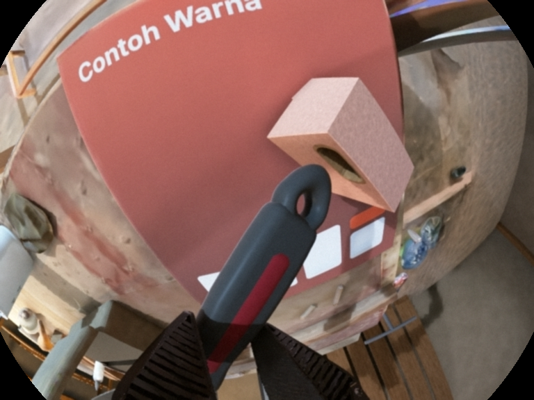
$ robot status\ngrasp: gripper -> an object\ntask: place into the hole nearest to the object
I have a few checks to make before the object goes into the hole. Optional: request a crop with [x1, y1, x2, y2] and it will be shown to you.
[180, 110, 430, 360]
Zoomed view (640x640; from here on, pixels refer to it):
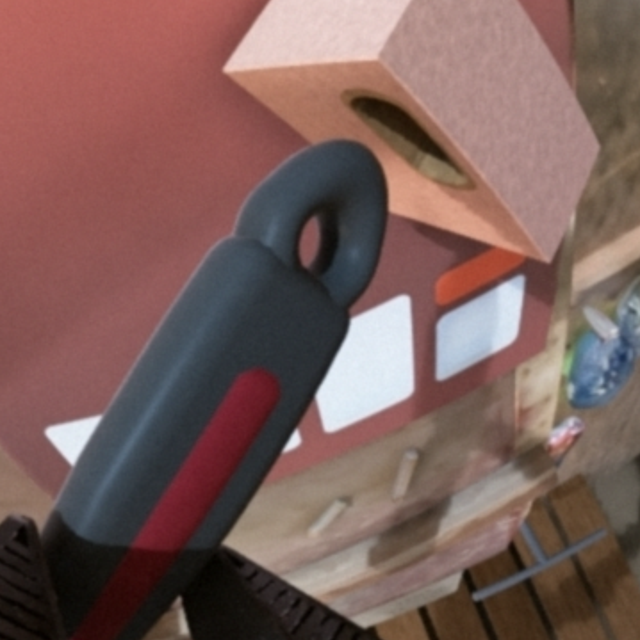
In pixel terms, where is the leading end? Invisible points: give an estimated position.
[362, 147]
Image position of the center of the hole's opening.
[410, 142]
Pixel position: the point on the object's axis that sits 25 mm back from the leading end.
[298, 264]
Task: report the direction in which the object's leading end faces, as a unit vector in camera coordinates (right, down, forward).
[0.51, -0.84, 0.20]
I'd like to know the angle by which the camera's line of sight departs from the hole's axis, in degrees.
70
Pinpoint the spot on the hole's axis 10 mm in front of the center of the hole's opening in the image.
[384, 187]
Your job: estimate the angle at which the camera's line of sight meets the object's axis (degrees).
63
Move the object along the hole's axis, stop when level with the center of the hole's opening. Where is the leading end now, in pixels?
[377, 122]
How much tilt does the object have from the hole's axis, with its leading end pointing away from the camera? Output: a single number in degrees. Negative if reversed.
10
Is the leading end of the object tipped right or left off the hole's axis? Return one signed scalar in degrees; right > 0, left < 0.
-3
